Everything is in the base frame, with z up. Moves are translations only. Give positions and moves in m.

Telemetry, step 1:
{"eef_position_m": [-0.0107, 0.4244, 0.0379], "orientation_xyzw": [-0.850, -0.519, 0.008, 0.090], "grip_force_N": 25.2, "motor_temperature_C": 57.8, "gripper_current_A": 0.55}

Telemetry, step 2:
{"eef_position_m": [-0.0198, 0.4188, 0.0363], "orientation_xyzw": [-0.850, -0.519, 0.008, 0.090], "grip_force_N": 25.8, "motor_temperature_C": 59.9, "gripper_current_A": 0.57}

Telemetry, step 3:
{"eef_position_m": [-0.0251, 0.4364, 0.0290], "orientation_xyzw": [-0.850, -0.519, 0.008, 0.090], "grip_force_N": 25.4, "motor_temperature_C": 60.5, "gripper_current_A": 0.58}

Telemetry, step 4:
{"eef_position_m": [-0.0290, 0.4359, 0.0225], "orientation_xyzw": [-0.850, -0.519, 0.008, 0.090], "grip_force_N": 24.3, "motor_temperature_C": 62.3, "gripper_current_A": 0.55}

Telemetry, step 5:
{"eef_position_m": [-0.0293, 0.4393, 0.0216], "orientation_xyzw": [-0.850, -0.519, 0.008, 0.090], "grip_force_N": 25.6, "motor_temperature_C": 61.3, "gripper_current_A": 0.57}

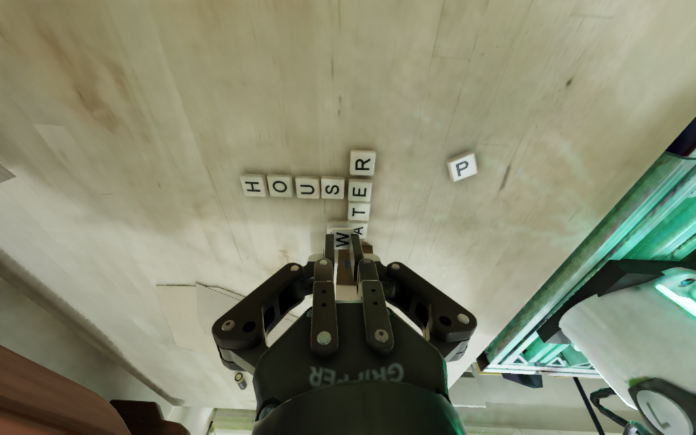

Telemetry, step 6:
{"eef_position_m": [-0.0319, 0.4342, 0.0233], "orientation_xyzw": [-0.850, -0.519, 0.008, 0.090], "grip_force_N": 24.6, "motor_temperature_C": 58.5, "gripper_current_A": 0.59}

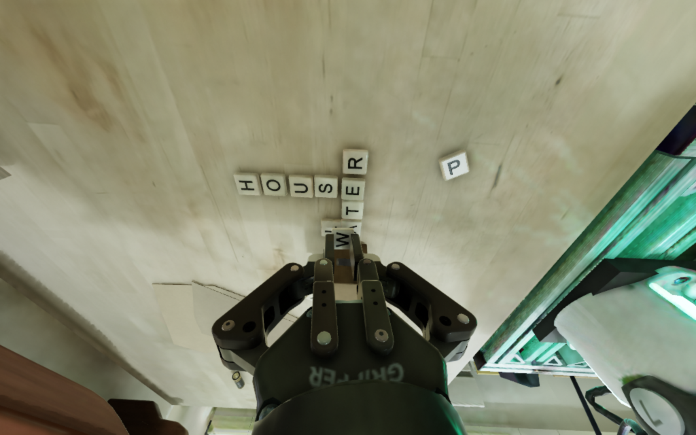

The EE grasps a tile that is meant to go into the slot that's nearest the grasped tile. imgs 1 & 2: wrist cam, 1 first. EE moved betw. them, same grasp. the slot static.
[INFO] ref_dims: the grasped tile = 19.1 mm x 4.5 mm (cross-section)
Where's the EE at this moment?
[-0.0319, 0.4342, 0.0233]
